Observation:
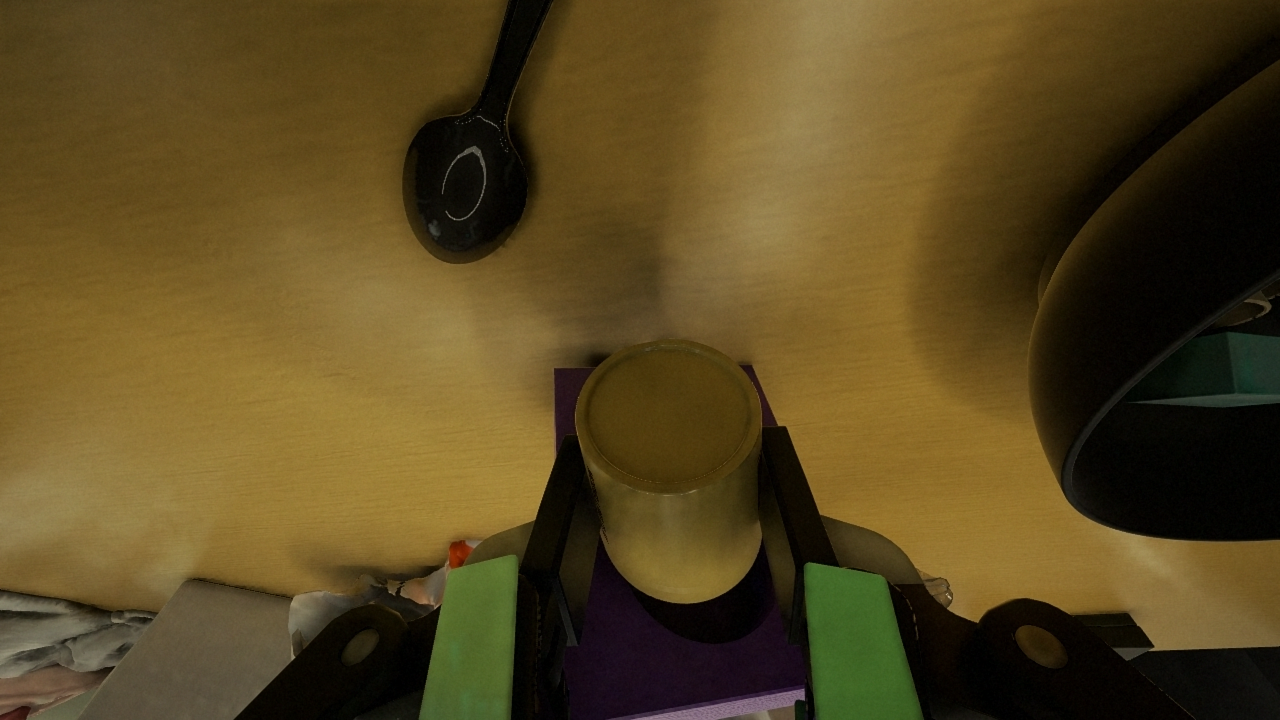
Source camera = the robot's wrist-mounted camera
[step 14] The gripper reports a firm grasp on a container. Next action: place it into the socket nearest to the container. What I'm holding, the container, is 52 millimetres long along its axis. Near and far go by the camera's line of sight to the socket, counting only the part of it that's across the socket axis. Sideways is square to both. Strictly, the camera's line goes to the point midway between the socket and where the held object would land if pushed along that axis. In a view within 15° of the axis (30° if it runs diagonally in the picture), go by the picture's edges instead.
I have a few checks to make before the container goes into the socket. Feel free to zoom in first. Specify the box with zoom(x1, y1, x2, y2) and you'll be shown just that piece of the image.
zoom(480, 260, 940, 720)
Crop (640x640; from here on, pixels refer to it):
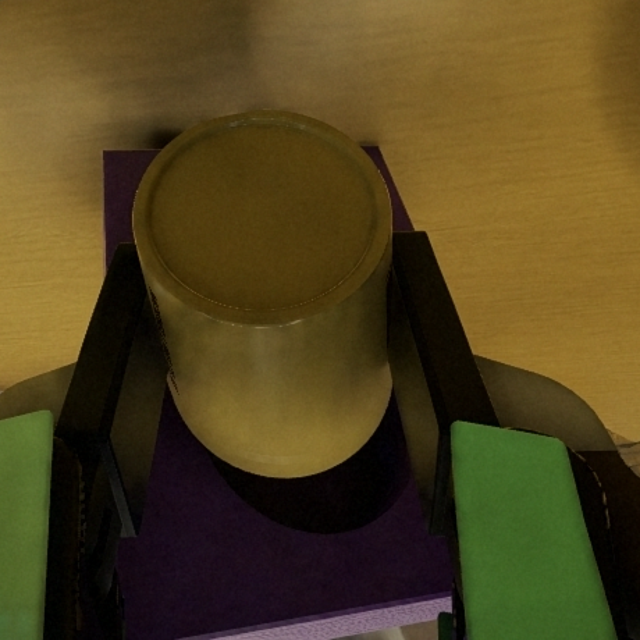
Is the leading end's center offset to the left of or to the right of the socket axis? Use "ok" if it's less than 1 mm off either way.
Left
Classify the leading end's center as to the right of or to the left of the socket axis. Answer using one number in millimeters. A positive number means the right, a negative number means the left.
-9.4
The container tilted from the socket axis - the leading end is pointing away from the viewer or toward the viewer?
Away
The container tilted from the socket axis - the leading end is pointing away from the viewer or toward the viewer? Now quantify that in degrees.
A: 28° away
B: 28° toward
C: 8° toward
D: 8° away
D
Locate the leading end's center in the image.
(276, 351)
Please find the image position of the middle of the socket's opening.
(305, 398)
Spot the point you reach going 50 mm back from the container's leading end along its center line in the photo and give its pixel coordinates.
(258, 202)
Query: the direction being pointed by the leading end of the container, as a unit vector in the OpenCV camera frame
[0.12, 0.68, 0.73]
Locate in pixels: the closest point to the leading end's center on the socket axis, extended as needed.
(320, 374)
